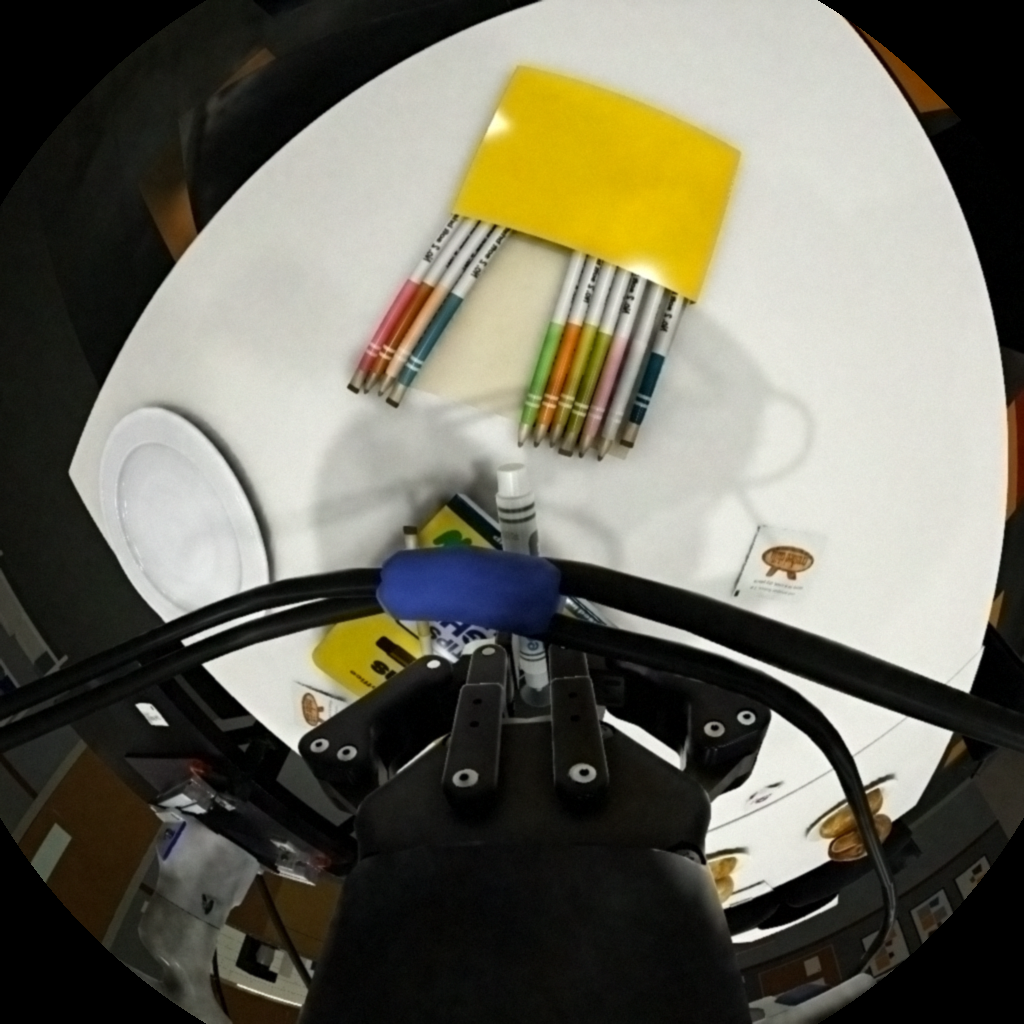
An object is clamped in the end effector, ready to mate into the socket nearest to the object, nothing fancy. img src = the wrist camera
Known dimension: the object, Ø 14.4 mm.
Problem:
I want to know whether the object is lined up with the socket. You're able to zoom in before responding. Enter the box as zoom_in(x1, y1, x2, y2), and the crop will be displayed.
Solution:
zoom_in(490, 620, 590, 720)
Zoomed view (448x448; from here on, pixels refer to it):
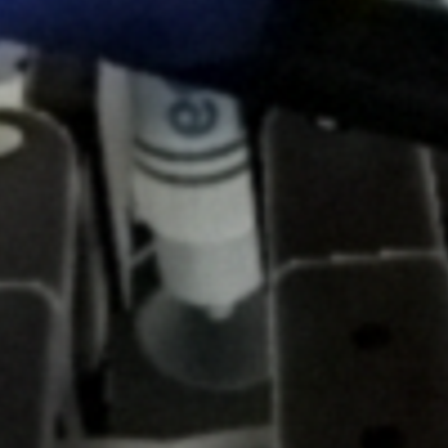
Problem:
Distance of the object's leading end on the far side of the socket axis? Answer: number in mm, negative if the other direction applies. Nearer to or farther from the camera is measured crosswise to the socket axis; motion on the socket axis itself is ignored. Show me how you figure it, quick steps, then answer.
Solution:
Leading end at (219, 314), socket at (219, 326)
Gap along the axis ≈ 1.3 mm
Pushed straight in, it lands at (219, 322)
Its miss has a component of 4.3 px away from the camera
Scale that way ≈ 6.51 px/mm
Offset = 4.3 / 6.51 = 0.7 mm
So: 0.7
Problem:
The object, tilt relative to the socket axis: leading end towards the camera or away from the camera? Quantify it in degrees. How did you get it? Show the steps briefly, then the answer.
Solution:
If it were straight, the object would be seen about 43° from end-on
It's seen about 43° from end-on
Its rear end leans 43 - 43 = 0°
So: 0 degrees
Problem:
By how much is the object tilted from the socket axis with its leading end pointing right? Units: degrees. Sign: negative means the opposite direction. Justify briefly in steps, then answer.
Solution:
Leading end at (219, 314)
30 mm back along its center line: (194, 114)
If it were straight, that would be at (236, 112)
The difference has a component of 41.5 px left
At about 10.04 px/mm, that's 41.5 / 10.04 = 4.1 mm
Its rear end leans asin(4.1 / 30) = 8° that way, so its leading end points right
So: 8
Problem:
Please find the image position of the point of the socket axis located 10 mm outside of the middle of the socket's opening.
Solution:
(225, 264)
